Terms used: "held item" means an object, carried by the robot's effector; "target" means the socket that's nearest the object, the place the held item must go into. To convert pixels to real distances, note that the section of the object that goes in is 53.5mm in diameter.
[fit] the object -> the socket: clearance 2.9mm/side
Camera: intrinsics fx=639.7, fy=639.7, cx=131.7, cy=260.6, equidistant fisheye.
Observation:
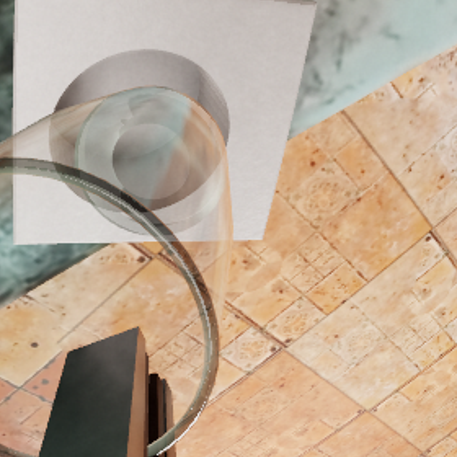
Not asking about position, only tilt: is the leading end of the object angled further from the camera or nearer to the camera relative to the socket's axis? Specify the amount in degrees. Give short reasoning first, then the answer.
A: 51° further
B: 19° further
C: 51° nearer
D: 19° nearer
Leading end at (154, 157)
50 mm back along its center line: (115, 213)
If it were straight, that would be at (192, 253)
The difference has a component of 53.5 px nearer to the camera
At about 3.29 px/mm, that's 53.5 / 3.29 = 16.3 mm
Its rear end leans asin(16.3 / 50) = 19° that way, so its leading end points further from the camera
So: B

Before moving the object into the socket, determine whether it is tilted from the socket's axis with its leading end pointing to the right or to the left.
Right
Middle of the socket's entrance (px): (141, 136)
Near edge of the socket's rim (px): (108, 56)
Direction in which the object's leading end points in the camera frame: [0.22, -0.42, 0.88]
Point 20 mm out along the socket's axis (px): (152, 166)
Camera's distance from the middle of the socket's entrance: 20.7 cm
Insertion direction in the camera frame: [-0.16, -0.61, 0.78]
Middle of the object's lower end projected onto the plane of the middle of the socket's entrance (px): (147, 141)
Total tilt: 25°
